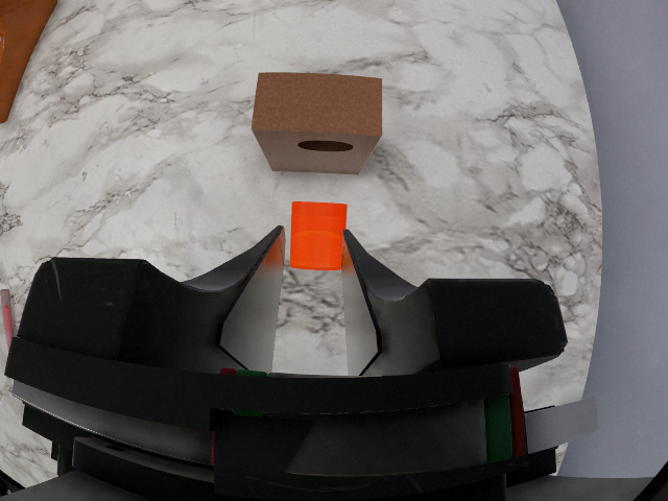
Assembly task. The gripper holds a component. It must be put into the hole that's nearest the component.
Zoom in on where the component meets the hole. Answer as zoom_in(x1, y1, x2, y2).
zoom_in(180, 60, 420, 300)
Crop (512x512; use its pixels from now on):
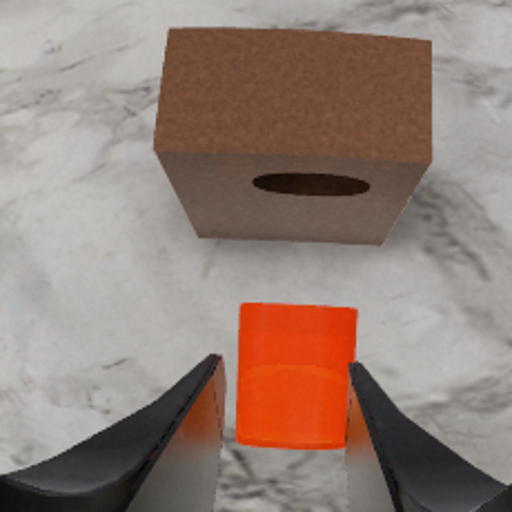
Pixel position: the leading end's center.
[298, 305]
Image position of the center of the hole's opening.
[311, 185]
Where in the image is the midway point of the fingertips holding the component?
[296, 354]
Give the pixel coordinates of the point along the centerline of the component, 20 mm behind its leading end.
[294, 396]
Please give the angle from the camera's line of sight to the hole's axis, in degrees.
70.8
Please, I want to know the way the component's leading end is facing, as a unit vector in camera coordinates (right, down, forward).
[0.05, -0.99, -0.11]
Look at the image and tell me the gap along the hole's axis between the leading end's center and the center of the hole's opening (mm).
29.8
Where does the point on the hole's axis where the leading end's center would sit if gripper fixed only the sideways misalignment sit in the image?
[305, 309]
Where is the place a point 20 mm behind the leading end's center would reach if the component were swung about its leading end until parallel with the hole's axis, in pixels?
[295, 396]
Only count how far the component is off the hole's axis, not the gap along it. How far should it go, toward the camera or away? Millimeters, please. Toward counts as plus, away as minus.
-4.5 mm
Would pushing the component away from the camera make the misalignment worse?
No
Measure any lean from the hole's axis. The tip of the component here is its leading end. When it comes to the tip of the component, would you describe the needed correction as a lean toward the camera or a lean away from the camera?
Away
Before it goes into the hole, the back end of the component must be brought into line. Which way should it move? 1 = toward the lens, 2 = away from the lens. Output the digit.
1
